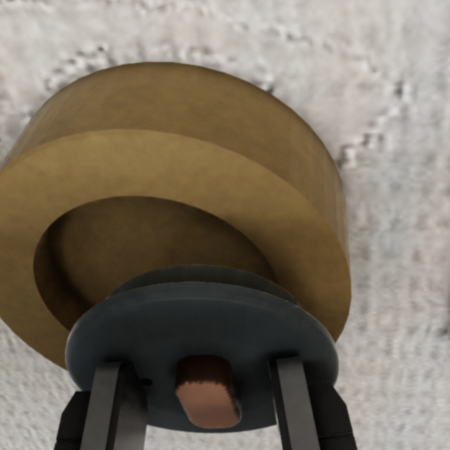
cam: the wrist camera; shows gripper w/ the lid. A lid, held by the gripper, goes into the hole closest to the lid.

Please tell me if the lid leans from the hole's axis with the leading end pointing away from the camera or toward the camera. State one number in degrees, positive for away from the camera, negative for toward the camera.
-6
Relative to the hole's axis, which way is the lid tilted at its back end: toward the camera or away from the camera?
Away
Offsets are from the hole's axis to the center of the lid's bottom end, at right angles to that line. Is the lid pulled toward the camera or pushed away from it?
pulled
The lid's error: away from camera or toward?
Toward the camera.
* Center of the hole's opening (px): [154, 293]
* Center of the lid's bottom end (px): [202, 328]
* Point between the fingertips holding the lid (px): [205, 404]
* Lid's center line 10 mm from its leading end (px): [201, 365]
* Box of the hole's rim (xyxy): [33, 195, 279, 370]
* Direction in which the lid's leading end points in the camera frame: [0.05, -0.73, 0.68]
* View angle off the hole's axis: 49°
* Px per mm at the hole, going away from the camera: 2.5
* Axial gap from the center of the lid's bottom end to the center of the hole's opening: 0.0146 m
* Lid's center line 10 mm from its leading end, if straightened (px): [196, 362]
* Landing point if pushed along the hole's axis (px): [210, 283]
